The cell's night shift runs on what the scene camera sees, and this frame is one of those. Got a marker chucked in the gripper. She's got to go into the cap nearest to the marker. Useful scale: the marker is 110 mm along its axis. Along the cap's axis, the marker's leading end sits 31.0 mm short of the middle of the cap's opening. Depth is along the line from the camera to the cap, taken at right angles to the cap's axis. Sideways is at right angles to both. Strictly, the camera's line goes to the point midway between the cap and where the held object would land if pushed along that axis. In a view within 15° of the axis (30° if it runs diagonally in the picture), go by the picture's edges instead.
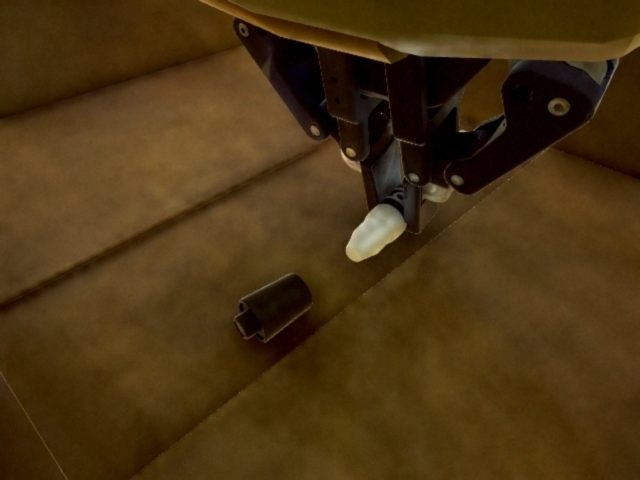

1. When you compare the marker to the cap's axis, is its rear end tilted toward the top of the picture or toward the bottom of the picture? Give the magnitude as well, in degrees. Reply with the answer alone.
Up, 9.2°
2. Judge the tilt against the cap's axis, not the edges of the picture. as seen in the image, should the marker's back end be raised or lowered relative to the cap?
it should be lowered.
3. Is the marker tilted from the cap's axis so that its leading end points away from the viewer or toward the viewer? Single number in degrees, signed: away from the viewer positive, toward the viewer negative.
-5.1
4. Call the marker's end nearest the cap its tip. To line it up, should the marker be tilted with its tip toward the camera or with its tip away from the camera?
Tilt it 5.1° with its tip away from the camera.
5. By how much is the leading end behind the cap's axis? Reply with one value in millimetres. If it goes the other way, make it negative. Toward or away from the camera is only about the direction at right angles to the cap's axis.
+3
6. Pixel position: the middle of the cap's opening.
(300, 290)
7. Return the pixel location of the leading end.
(353, 254)
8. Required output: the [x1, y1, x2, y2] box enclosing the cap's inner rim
[288, 273, 312, 306]
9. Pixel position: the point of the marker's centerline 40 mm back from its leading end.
(401, 207)
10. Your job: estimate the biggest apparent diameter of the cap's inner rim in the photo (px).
38 px
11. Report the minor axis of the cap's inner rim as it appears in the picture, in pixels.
15 px
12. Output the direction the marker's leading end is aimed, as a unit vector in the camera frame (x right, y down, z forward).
[-0.62, 0.55, -0.56]
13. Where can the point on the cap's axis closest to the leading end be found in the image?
(357, 253)
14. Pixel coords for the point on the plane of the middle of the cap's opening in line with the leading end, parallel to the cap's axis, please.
(296, 290)
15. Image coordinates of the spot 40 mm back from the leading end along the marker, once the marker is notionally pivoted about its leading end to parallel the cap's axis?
(414, 215)
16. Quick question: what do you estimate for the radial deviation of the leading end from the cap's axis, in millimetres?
3 mm
